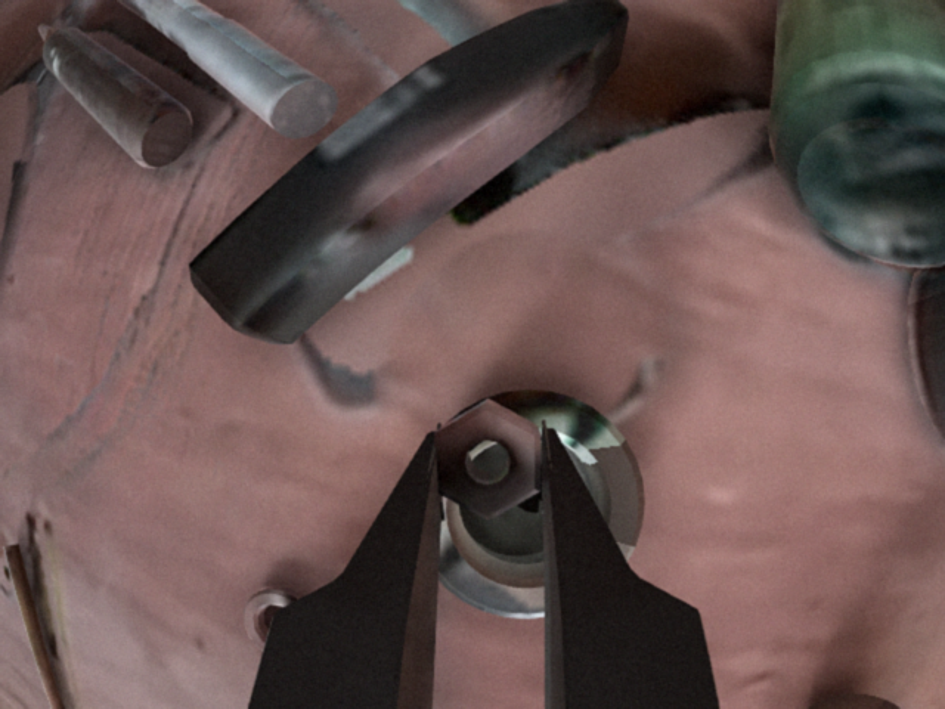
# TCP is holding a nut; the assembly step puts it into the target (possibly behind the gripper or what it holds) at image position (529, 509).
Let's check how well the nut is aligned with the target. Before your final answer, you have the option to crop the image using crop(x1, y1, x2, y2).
crop(250, 240, 670, 660)
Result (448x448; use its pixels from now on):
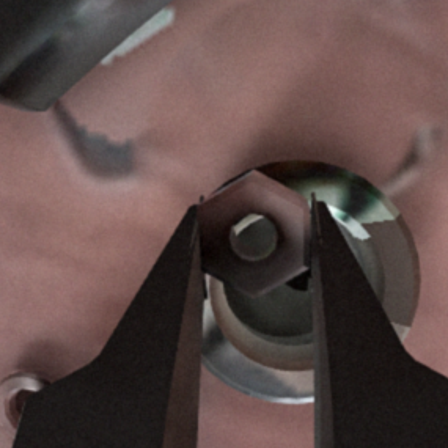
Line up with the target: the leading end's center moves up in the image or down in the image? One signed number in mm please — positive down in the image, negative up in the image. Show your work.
Leading end at (255, 225), target at (298, 288)
Gap along the axis ≈ 2.6 mm
Pushed straight in, it lands at (255, 224)
Its miss has a component of 63.7 px up in the image
Scale that way ≈ 6.77 px/mm
Offset = 63.7 / 6.77 = 9.4 mm
=> 9.4
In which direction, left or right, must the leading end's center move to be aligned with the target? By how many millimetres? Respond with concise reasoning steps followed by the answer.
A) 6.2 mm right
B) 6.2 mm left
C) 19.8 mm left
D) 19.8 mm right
Leading end at (255, 225), target at (298, 288)
Gap along the axis ≈ 2.6 mm
Pushed straight in, it lands at (255, 224)
Its miss has a component of 42.6 px left
Scale that way ≈ 6.88 px/mm
Offset = 42.6 / 6.88 = 6.2 mm
=> A
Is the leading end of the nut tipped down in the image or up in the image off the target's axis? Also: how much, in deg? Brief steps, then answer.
Leading end at (255, 225)
10 mm back along its center line: (253, 239)
If it were straight, that would be at (252, 229)
The difference has a component of 9.7 px down in the image
At about 8.16 px/mm, that's 9.7 / 8.16 = 1.2 mm
Its back end leans asin(1.2 / 10) = 7° that way, so its leading end points up in the image
=> 7° up
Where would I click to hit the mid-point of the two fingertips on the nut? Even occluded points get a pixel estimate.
(254, 199)
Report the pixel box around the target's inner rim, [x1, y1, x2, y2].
[211, 202, 383, 369]
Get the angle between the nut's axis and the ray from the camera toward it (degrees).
10
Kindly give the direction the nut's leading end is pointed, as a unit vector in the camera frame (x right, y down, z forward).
[0.06, 0.03, 1.00]
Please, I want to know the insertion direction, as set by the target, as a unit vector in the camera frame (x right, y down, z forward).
[0.07, 0.15, 0.99]
